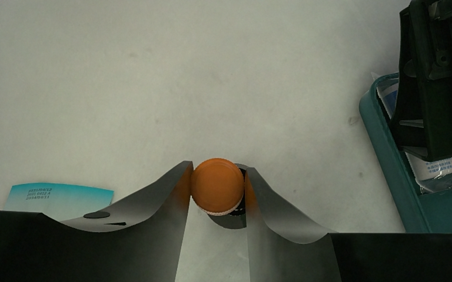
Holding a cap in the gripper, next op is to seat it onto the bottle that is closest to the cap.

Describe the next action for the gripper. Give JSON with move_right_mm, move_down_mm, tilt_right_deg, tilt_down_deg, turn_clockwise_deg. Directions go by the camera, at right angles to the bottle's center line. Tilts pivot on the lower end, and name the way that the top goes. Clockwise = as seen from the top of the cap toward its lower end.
{"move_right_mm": 10.3, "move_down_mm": -0.8, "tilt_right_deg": 0, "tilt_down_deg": 0, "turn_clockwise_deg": 0}
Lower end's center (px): (217,188)
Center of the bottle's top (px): (236,188)
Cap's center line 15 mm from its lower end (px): (217,184)
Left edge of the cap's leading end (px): (192,188)
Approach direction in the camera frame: [0.00, 0.30, 0.95]
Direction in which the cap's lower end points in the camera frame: [0.01, 0.30, 0.95]
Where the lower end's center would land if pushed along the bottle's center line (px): (218,189)
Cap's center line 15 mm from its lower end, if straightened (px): (217,184)
